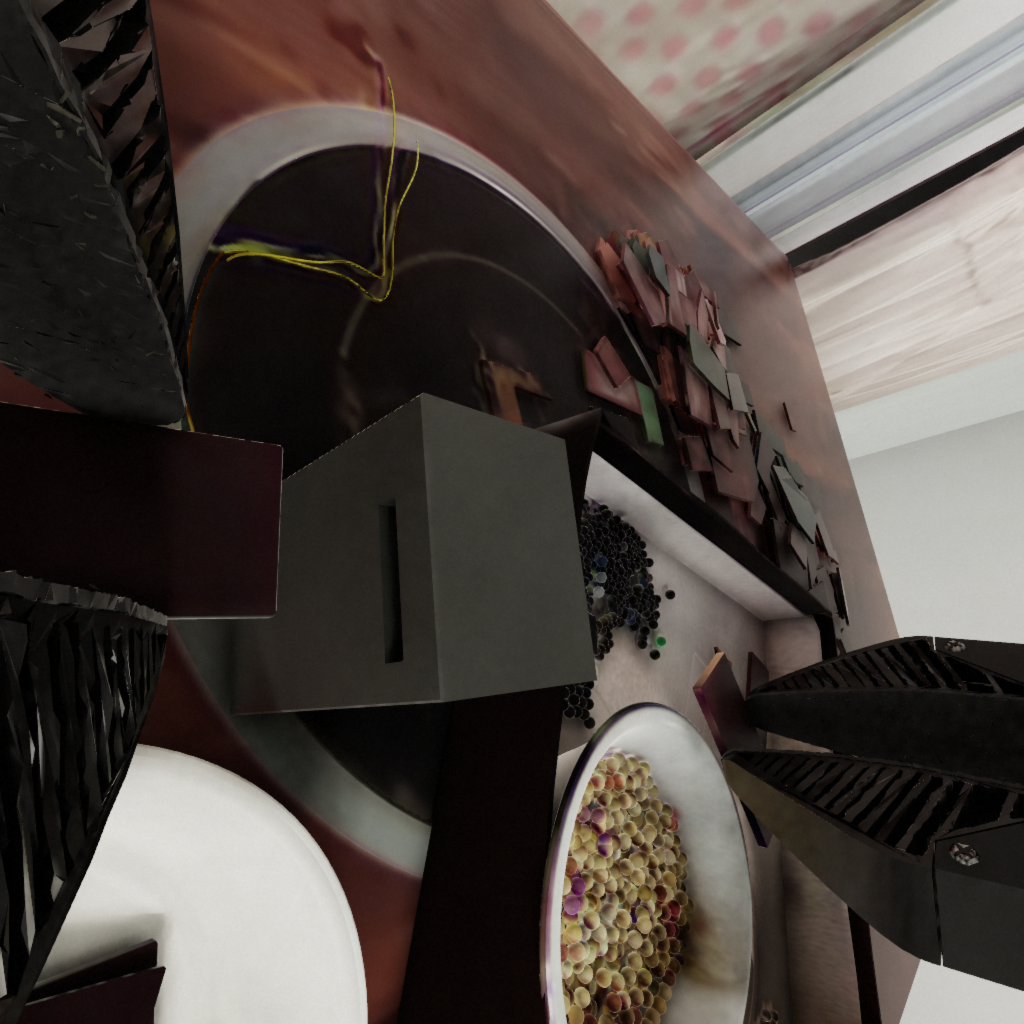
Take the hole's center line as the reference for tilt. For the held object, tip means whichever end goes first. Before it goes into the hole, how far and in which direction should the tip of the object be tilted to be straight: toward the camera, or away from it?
8° away from the camera
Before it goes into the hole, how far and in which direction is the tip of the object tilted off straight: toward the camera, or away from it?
8° toward the camera
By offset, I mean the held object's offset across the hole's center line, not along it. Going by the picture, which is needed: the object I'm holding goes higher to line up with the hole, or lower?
lower
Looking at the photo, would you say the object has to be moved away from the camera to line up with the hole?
Yes
